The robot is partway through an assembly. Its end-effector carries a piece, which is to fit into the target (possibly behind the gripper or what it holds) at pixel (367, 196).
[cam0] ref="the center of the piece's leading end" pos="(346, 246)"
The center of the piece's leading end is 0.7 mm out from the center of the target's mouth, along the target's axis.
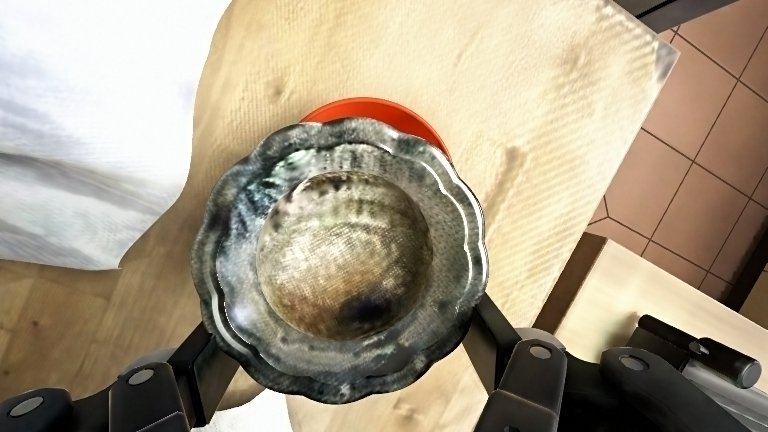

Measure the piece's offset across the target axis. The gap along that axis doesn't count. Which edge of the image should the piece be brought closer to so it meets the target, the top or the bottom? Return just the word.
top
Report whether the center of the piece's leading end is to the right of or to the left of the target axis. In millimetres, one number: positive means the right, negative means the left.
-8.4
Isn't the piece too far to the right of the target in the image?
No
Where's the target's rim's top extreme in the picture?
(366, 101)
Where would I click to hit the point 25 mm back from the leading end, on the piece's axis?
(348, 264)
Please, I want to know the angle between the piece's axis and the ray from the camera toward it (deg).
14°
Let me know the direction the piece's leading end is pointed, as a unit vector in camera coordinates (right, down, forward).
[-0.14, -0.14, 0.98]
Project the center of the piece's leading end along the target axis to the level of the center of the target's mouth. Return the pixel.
(346, 245)
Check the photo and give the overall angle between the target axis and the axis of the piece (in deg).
1°
